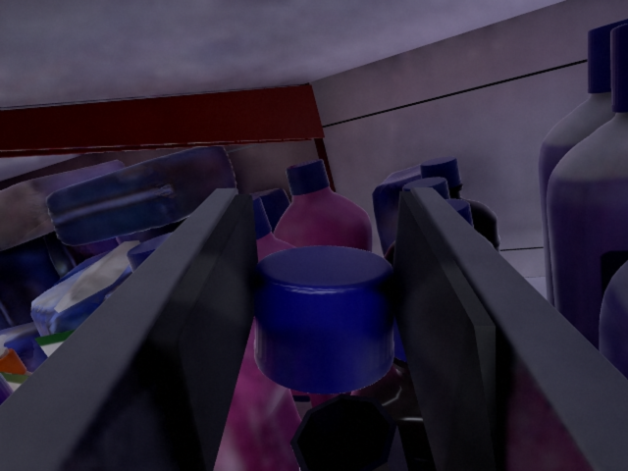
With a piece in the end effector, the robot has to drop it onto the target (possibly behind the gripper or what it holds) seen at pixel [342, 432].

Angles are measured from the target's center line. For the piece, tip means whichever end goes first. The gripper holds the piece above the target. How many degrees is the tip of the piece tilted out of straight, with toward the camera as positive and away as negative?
+2°
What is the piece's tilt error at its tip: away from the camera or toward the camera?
The tip is off by 2° toward the camera.
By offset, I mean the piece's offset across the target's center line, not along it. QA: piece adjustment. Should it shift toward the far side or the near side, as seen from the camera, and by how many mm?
Near side, 3.8 mm
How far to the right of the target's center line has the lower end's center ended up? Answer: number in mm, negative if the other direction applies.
1.1
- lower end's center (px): [323, 349]
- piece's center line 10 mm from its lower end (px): [323, 305]
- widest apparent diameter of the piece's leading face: 139 px
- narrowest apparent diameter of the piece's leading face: 76 px
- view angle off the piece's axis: 59 degrees
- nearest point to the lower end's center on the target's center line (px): [321, 362]
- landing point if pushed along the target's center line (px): [343, 418]
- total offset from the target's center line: 3.9 mm
